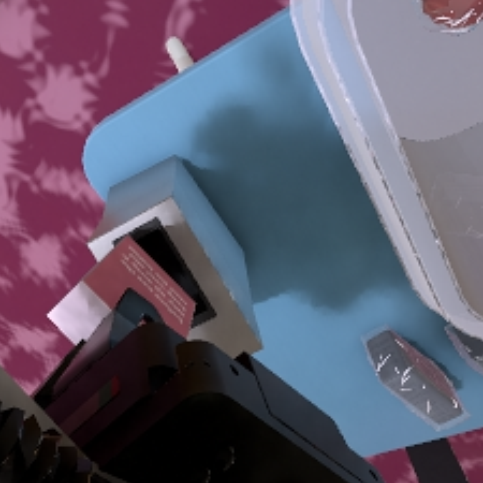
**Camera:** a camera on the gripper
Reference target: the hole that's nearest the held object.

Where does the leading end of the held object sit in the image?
(148, 281)
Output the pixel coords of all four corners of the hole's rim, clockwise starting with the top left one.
(121, 248), (158, 227), (208, 309), (171, 328)
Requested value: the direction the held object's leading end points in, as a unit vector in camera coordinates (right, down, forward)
[0.19, -0.16, 0.97]
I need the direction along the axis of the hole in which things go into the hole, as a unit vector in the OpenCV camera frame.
[0.09, -0.24, 0.97]
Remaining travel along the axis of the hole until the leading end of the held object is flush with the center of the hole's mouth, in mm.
Hard to tell from this far: probably 0 to 18 mm. A closer look would help.
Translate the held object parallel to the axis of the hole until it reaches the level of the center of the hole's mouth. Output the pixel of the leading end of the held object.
(149, 274)
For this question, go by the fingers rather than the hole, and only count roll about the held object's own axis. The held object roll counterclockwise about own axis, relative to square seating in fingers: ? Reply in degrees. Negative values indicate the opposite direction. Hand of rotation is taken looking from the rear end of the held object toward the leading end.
0
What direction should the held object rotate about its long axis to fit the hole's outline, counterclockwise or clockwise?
Clockwise
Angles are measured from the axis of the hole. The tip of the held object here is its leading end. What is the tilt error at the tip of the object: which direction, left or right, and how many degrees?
Right, 6°
